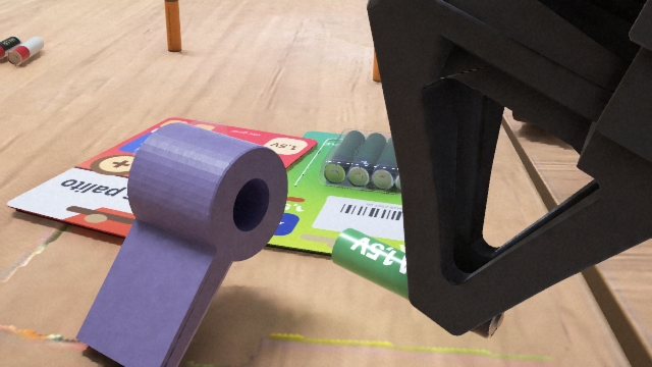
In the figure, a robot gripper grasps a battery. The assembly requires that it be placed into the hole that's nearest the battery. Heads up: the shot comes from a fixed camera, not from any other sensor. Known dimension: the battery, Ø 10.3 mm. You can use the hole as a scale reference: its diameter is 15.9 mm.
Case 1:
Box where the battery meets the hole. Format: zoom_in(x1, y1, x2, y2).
zoom_in(170, 30, 490, 350)
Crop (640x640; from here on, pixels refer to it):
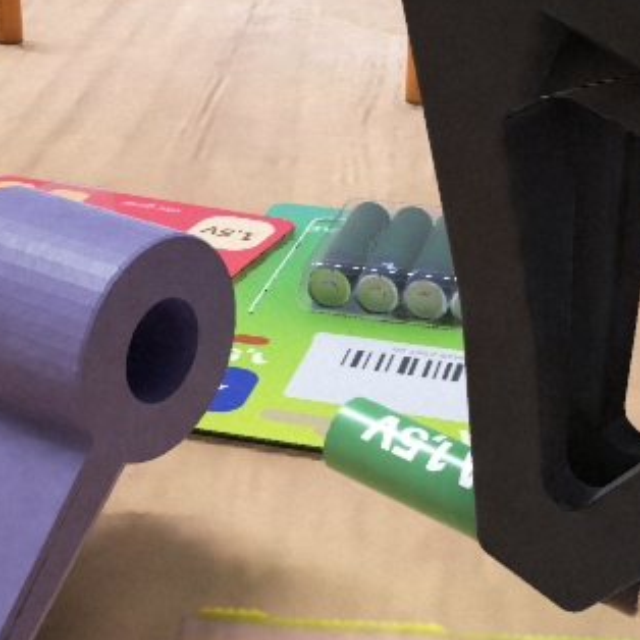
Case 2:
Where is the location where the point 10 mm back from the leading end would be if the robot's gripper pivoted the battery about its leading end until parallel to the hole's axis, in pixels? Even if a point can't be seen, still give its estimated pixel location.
(409, 455)
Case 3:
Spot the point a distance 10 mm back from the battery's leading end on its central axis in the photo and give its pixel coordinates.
(409, 462)
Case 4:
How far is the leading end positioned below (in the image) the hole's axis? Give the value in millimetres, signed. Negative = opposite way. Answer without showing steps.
2.2
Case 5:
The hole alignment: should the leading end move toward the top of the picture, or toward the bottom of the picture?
Up
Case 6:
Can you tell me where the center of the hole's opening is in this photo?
(163, 350)
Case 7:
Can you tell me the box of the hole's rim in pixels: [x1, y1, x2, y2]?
[125, 297, 198, 404]
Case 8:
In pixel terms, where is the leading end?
(343, 431)
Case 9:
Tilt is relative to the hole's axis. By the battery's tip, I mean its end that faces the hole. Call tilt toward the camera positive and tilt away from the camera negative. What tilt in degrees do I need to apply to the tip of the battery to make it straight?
-4°
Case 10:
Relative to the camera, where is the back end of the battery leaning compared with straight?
Away from the camera
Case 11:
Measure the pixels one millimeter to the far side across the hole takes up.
4.2
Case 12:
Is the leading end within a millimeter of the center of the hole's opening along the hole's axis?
No
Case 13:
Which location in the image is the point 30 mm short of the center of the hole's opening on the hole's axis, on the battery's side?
(334, 410)
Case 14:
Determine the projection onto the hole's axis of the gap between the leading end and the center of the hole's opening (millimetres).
34.6 mm
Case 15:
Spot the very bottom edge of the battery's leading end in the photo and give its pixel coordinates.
(327, 468)
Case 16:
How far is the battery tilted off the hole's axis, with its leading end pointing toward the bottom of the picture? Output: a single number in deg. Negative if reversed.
-5
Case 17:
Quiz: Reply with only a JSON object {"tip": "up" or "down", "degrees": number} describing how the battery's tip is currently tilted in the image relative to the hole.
{"tip": "up", "degrees": 5}
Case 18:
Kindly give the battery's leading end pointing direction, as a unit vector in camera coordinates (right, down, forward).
[-0.81, -0.35, 0.47]
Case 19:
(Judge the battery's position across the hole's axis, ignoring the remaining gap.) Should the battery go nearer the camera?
No
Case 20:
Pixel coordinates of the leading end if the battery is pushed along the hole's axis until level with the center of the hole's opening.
(141, 359)
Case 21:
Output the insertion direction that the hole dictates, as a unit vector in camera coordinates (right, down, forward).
[-0.81, -0.25, 0.52]
